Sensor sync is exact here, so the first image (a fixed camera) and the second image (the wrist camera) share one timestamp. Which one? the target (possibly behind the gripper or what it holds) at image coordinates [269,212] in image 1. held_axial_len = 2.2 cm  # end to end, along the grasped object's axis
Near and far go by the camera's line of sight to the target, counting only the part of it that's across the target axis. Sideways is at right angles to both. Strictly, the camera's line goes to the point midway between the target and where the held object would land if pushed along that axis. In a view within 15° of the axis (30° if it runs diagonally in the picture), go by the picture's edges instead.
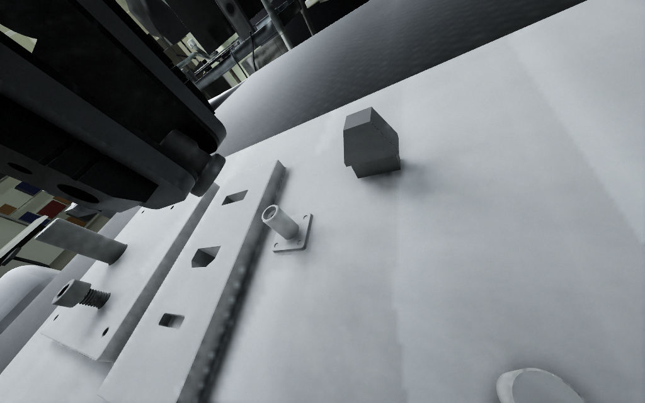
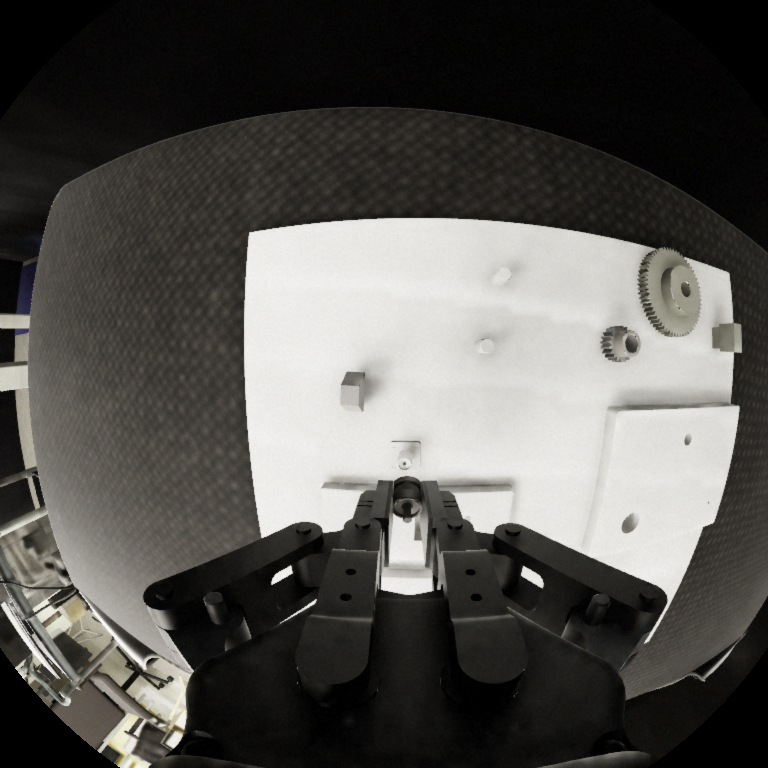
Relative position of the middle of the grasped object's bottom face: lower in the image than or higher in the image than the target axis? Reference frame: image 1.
Lower

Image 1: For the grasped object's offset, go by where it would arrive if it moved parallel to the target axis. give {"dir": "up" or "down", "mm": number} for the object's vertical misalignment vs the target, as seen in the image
{"dir": "down", "mm": 3}

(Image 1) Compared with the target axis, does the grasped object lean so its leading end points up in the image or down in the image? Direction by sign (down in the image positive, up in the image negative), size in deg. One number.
-11

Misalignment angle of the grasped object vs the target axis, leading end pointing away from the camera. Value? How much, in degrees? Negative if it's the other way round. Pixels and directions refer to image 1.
-12

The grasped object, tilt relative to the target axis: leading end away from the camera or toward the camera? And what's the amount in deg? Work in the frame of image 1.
12 degrees toward

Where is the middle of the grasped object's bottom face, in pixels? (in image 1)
(213, 177)

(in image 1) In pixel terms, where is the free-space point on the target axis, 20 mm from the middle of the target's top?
(230, 179)

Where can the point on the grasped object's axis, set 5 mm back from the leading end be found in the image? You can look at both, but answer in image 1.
(197, 168)

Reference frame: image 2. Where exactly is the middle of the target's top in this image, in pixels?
(404, 465)

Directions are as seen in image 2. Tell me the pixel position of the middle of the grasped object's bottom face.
(406, 487)

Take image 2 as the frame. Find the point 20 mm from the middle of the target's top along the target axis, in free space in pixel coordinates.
(403, 479)

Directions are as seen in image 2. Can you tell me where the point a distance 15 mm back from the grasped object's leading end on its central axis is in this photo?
(407, 509)

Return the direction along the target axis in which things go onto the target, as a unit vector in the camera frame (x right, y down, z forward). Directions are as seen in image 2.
[0.09, -0.10, 0.99]

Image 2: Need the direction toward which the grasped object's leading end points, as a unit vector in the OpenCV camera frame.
[0.05, -0.36, 0.93]

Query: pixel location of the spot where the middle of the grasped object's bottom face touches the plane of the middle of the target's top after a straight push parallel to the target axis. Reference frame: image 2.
(407, 469)

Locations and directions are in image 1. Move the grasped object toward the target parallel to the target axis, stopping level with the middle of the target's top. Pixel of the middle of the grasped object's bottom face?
(263, 217)
